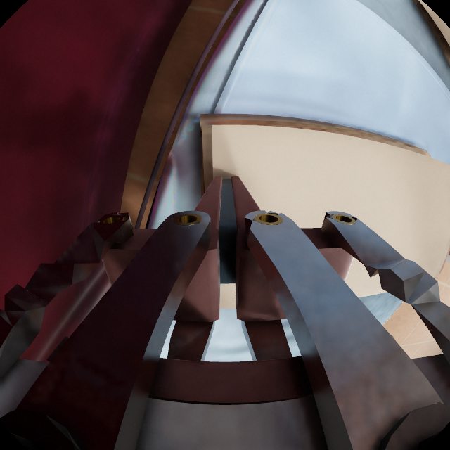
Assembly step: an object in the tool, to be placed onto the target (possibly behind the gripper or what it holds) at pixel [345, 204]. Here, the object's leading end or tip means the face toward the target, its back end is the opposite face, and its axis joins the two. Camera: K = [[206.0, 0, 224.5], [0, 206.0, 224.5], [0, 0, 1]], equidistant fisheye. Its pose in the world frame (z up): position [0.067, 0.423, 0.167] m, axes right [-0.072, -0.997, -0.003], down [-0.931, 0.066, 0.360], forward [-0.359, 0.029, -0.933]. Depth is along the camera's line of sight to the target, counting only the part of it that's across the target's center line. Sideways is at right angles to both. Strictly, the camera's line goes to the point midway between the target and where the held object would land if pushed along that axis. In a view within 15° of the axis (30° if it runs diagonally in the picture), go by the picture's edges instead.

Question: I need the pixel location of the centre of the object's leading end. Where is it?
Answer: (387, 230)
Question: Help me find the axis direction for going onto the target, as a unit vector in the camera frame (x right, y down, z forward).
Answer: [0.00, -0.36, 0.93]
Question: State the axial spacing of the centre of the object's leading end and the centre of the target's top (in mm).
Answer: 40
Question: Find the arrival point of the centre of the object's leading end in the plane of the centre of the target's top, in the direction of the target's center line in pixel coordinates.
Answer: (360, 213)
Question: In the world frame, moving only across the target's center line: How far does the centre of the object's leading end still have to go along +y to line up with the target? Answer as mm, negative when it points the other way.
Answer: 17
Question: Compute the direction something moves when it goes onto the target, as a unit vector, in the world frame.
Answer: [0.00, 0.00, -1.00]
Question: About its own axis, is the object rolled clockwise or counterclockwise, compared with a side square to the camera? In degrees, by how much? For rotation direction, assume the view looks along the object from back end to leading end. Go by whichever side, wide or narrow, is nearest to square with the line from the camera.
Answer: 21° counterclockwise
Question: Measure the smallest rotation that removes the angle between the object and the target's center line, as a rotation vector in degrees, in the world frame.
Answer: [1, -2, 0]
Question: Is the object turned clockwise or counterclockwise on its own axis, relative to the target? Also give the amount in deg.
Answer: 1° clockwise
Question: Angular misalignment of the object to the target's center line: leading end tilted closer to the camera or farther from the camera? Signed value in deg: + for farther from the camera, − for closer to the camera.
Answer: 1
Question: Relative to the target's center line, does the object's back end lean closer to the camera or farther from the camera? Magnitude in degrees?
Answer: 1° closer
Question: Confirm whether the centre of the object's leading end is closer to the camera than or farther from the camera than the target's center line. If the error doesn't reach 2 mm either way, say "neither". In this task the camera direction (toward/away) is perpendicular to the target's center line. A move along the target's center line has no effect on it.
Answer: farther
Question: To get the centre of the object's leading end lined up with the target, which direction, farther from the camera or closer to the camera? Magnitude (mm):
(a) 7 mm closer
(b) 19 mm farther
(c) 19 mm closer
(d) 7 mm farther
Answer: c
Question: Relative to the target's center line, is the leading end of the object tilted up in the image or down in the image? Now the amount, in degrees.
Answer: 1° down
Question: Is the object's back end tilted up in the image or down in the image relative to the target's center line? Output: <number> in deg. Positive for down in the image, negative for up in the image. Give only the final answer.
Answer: -1
